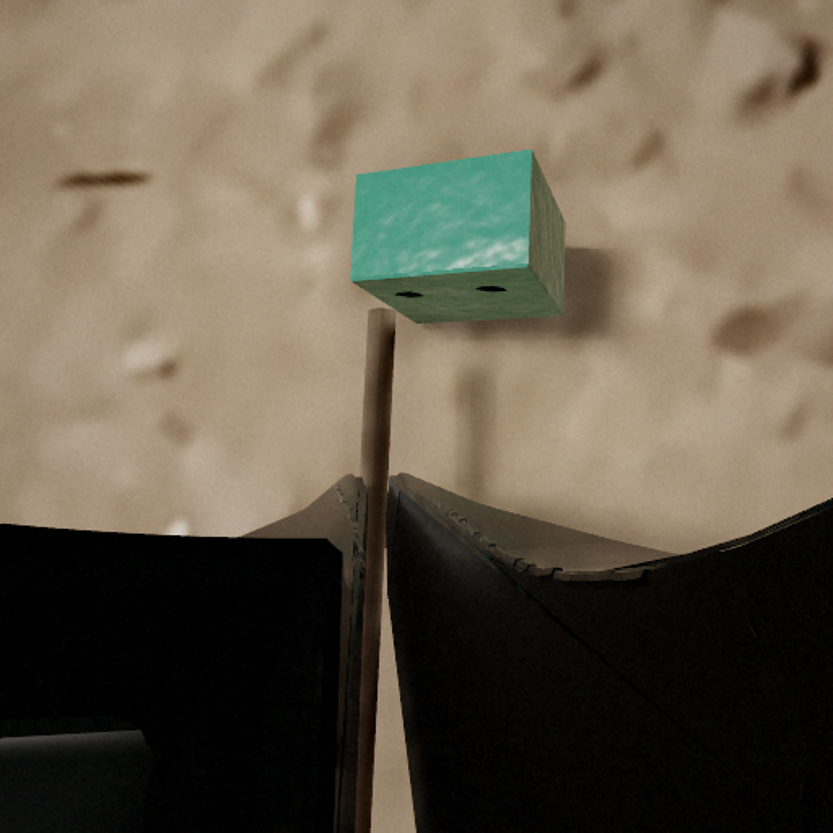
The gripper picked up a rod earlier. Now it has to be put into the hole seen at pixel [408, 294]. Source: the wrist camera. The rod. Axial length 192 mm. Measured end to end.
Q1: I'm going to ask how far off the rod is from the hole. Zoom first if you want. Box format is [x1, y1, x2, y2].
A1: [230, 200, 510, 480]
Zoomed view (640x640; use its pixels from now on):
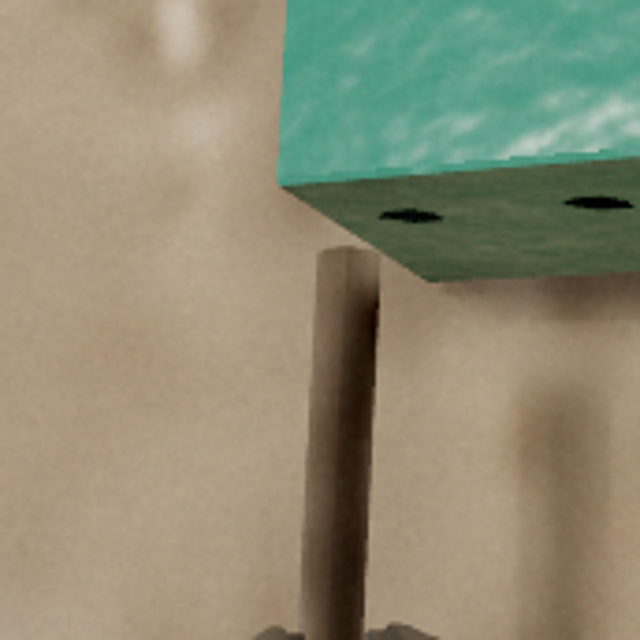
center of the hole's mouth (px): (408, 216)
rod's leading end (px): (351, 251)
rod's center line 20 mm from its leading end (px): (336, 521)
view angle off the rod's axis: 76°
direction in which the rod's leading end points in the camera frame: [0.05, -0.99, 0.10]
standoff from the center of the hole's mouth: 5.5 mm
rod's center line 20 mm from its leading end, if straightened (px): (337, 521)
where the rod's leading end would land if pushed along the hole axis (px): (355, 178)
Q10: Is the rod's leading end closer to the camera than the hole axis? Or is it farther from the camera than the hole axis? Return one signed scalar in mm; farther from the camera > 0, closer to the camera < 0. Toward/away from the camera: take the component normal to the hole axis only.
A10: -9.1
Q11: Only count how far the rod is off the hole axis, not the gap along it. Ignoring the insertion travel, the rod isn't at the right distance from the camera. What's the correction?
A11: Move it farther from the camera.
